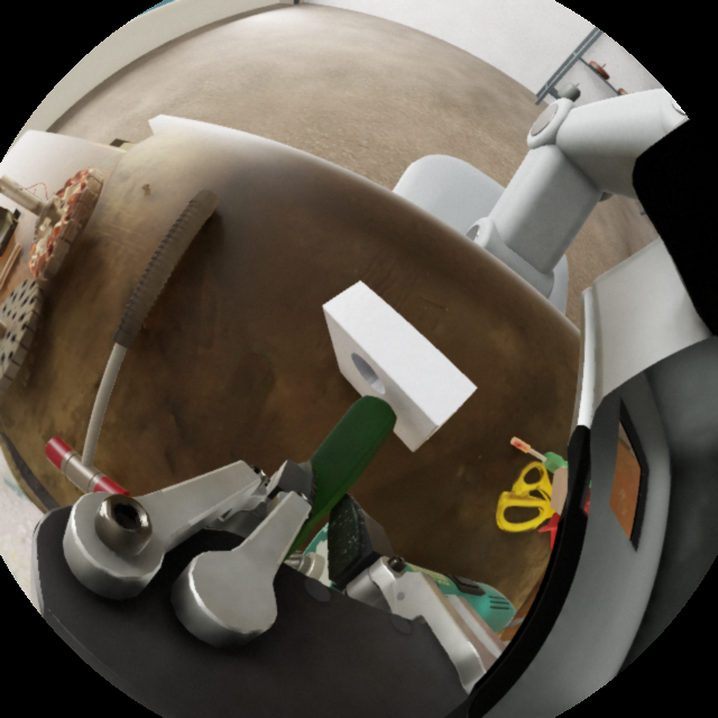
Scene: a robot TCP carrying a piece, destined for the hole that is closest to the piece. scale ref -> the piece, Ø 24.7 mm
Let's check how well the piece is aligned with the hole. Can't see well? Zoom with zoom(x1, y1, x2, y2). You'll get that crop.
zoom(260, 290, 490, 520)
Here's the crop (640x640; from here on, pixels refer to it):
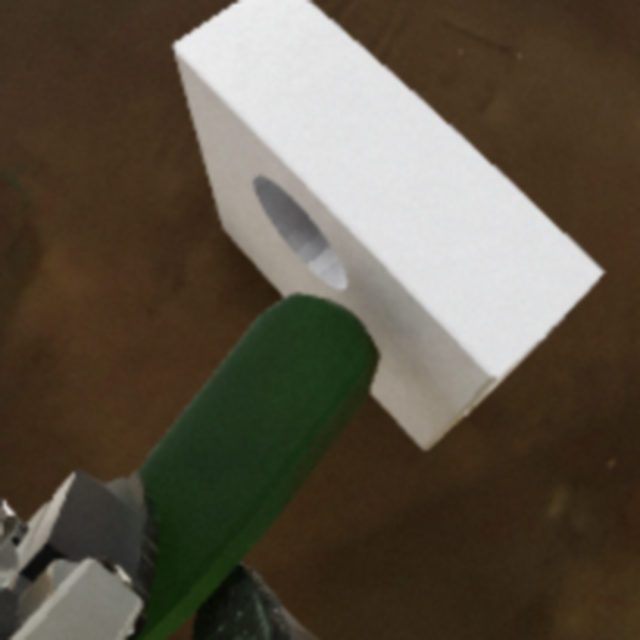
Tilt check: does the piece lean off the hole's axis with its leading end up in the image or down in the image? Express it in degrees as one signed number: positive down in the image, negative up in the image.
-11
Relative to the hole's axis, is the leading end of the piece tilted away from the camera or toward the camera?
away
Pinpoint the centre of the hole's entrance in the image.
[299, 233]
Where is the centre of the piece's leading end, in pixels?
[342, 319]
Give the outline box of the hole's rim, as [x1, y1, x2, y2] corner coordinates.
[253, 174, 347, 290]
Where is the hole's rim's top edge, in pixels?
[253, 177]
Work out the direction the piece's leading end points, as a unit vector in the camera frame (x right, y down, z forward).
[0.60, -0.67, 0.44]
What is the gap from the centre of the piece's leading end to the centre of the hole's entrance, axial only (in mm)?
5.5 mm
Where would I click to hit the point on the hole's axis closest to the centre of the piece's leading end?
[277, 250]
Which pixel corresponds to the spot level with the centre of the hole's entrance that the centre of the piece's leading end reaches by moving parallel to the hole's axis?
[364, 301]
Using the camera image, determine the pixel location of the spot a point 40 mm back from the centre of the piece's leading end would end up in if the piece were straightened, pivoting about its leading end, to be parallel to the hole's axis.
[172, 455]
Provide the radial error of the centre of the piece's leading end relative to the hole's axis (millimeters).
19.0 mm
